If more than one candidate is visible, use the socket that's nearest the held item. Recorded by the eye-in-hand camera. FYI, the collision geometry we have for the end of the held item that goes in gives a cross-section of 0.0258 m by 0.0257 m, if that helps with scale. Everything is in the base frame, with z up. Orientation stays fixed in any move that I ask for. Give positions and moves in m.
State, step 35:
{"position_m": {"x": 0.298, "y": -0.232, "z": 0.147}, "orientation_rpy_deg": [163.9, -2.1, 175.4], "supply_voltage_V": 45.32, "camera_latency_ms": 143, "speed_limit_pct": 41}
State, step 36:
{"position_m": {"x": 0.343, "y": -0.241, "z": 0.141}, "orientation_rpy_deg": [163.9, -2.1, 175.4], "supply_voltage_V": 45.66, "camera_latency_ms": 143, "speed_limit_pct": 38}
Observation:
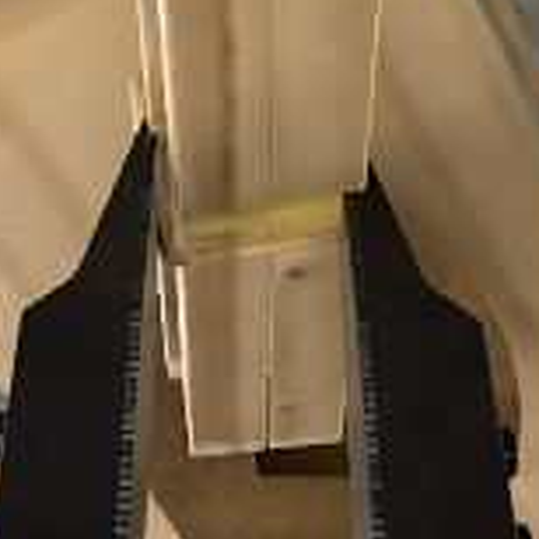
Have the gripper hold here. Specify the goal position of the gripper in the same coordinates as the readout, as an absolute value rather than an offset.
{"x": 0.343, "y": -0.241, "z": 0.141}

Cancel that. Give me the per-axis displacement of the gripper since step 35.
{"x": 0.045, "y": -0.009, "z": -0.006}
